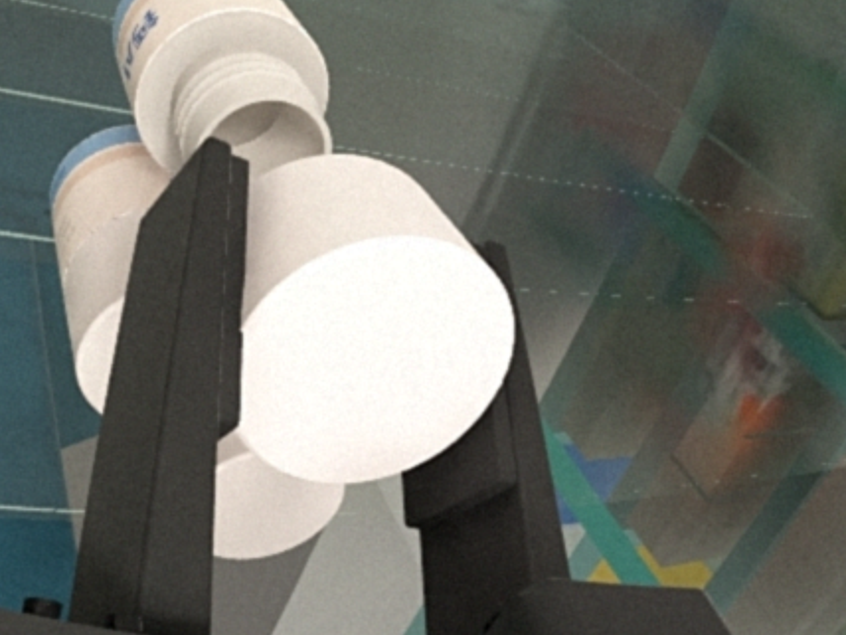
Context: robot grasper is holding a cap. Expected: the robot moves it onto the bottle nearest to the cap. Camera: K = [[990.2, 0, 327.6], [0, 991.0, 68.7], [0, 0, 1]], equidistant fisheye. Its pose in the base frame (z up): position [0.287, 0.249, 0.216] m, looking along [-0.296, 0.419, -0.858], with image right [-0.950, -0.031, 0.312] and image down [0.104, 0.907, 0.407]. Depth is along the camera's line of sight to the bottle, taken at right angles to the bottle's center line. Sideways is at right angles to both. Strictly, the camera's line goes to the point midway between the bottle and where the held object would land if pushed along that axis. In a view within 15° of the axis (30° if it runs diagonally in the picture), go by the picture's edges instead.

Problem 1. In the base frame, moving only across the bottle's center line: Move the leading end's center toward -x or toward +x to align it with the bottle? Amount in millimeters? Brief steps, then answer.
Move to the right ≈ 0.7 mm, along [-0.91, -0.40, 0.00]
Move away from the viewer ≈ -0.6 mm, along [-0.40, 0.91, 0.00]
x: 0.7 × -0.91 + -0.6 × -0.4 = -0.4 mm
Final answer: -x, 0.4 mm

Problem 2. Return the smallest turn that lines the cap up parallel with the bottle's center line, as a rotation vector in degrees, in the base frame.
[-5, -2, 0]

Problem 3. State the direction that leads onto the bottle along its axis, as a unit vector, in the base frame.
[0.00, 0.00, -1.00]

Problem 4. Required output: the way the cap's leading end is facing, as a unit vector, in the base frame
[-0.03, 0.10, -0.99]

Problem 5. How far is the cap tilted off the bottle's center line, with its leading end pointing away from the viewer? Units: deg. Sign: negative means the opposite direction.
+6

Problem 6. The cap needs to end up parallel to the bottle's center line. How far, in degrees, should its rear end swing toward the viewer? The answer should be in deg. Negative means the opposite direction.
-6
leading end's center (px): (321, 273)
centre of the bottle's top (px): (264, 158)
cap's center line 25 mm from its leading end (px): (373, 367)
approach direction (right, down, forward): [-0.31, -0.41, 0.86]
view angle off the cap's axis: 35°

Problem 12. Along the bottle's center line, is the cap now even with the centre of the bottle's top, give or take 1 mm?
no
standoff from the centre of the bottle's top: 35.3 mm
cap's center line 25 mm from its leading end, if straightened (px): (378, 379)
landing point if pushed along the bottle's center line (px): (262, 162)
